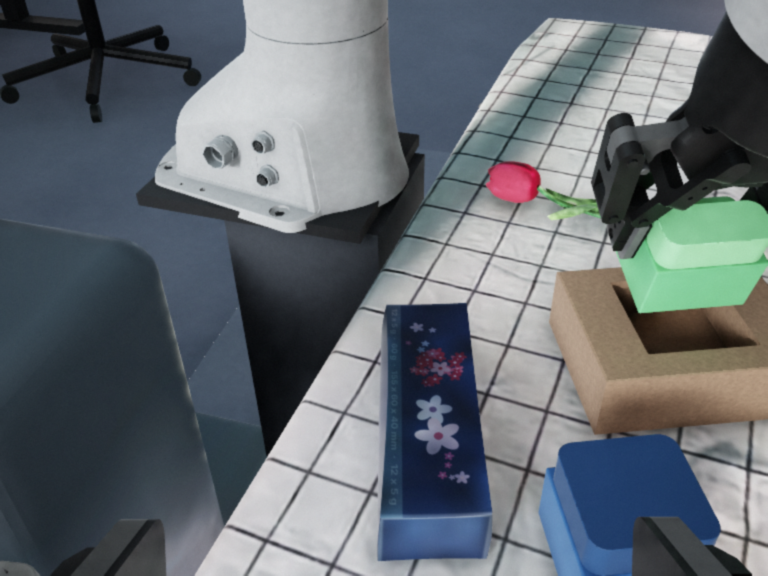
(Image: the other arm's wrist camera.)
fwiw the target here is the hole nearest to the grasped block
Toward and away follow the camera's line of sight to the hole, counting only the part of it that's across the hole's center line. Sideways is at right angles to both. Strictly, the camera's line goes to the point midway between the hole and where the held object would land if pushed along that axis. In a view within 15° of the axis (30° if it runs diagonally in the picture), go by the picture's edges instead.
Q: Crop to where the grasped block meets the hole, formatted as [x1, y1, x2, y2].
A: [448, 90, 768, 410]
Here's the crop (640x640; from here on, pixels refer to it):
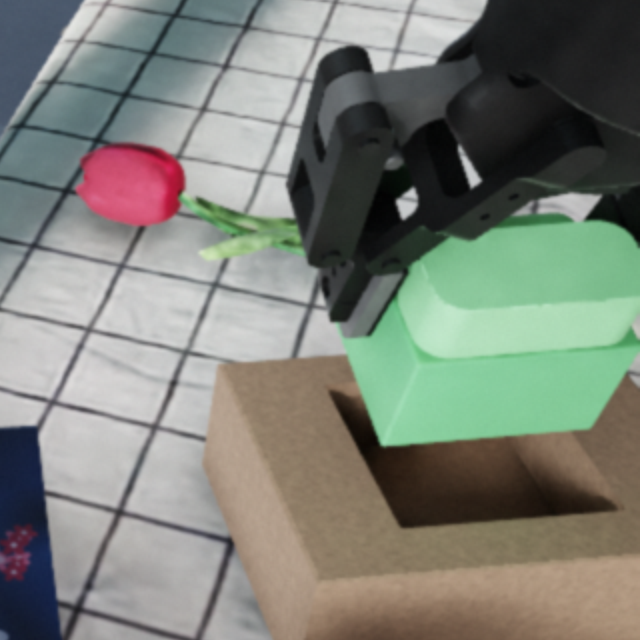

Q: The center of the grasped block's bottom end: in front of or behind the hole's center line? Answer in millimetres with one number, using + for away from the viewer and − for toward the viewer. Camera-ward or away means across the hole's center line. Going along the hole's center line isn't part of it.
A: 6.4

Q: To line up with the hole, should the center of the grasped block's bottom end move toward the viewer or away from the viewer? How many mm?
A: toward, 6.4 mm

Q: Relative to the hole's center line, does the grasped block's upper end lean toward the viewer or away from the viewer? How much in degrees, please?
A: toward, 12°

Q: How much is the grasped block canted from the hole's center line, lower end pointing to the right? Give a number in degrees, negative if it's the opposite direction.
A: -7
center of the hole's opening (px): (467, 444)
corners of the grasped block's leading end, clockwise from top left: (320, 284), (515, 269), (592, 429), (380, 447)
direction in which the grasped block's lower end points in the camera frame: [0.00, 0.61, 0.79]
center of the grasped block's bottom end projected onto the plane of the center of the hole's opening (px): (432, 422)
